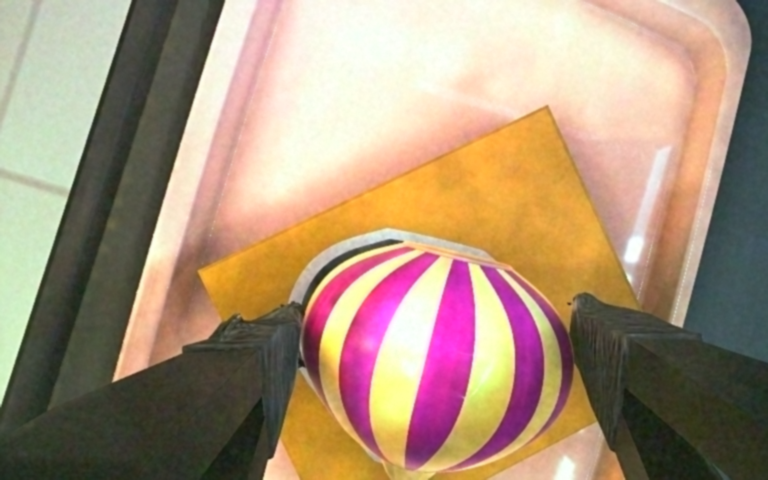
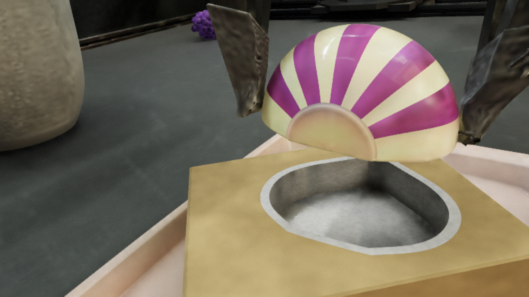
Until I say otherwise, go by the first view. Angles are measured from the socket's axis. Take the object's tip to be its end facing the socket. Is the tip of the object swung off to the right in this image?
Yes.

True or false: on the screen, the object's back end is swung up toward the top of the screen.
False

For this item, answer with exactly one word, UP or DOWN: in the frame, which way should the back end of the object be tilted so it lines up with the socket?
UP
